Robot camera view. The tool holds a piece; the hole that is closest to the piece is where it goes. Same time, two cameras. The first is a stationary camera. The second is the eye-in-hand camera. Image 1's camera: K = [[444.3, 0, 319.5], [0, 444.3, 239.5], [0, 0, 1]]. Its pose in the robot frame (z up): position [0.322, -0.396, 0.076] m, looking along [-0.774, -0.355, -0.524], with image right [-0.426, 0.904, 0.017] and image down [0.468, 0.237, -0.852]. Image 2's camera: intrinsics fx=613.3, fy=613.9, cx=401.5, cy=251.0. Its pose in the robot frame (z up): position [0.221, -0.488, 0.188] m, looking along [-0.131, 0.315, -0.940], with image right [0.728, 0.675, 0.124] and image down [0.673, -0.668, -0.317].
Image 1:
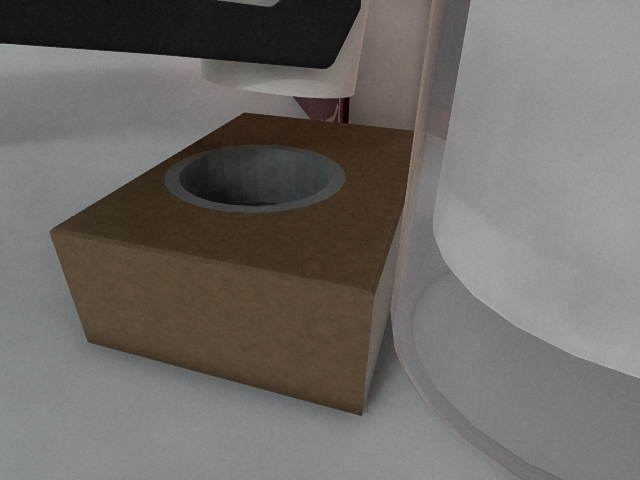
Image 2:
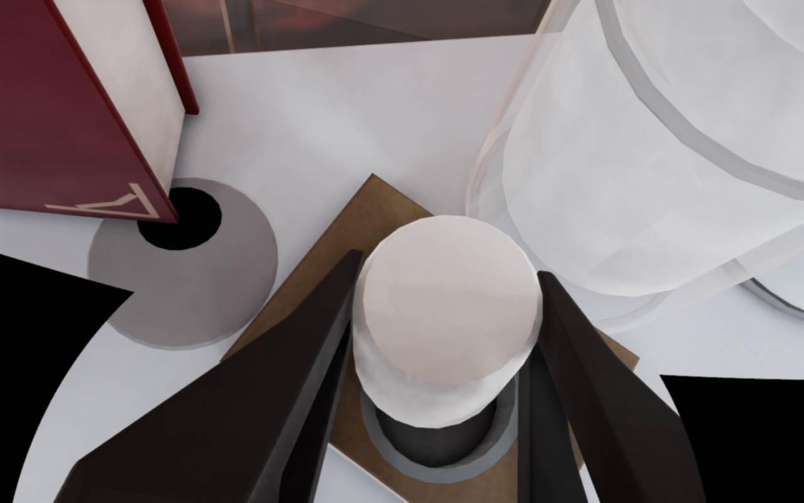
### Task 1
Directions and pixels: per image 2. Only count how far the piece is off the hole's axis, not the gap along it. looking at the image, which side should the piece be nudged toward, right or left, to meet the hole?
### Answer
right
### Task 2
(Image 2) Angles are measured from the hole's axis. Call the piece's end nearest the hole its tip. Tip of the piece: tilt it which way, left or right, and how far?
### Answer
4° to the left
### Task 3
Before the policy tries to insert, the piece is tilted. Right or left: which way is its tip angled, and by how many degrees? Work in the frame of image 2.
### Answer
Right, 4 degrees
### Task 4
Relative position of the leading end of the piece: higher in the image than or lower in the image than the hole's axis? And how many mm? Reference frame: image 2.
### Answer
Higher, 8 mm
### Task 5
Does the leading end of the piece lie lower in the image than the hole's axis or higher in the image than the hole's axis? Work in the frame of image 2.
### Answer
Higher
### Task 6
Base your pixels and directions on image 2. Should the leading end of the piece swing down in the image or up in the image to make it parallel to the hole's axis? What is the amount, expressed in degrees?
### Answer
Up, 7°
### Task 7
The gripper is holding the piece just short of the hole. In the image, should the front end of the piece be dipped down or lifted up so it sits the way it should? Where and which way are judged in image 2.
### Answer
up
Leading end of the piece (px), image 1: [278, 83]
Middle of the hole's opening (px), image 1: [256, 173]
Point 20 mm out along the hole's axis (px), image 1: [251, 93]
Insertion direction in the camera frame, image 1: [-0.02, 0.85, 0.52]
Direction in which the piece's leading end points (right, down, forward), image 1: [-0.12, 0.89, 0.43]
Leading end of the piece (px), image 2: [433, 344]
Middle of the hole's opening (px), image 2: [445, 389]
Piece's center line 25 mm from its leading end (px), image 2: [447, 304]
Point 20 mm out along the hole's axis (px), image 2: [462, 380]
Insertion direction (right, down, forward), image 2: [-0.12, 0.32, 0.94]
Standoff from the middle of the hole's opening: 20 mm
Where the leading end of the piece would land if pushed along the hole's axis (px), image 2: [419, 358]
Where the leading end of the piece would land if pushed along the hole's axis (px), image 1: [280, 161]
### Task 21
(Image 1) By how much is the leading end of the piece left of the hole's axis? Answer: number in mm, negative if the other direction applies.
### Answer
-7
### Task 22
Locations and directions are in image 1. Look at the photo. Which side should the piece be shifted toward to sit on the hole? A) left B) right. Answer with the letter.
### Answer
A
